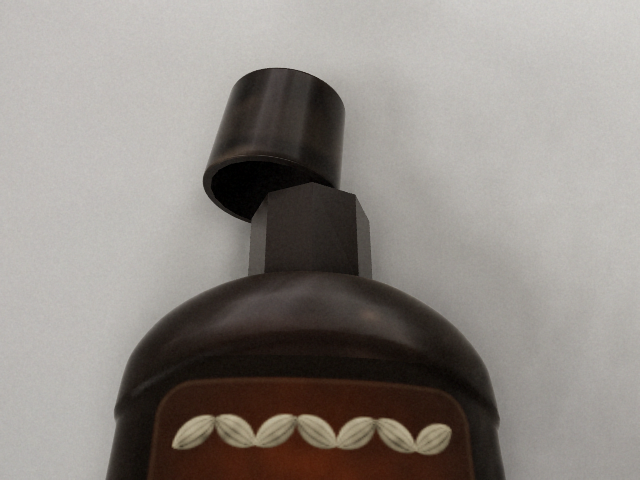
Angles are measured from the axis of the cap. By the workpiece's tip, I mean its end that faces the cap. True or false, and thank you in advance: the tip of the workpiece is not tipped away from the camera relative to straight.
False
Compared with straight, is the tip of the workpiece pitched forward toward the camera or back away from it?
The tip is pitched back away from the camera.
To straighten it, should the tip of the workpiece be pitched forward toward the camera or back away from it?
The tip should be pitched forward toward the camera.
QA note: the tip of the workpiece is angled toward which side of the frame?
Left
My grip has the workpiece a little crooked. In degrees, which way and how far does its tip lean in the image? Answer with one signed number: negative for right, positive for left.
7°
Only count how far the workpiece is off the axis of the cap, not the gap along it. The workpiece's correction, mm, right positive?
-9.8 mm
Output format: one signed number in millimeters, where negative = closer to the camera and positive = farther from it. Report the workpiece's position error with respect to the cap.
-1.6
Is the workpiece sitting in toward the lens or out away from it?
in
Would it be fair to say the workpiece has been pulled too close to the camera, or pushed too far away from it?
pulled
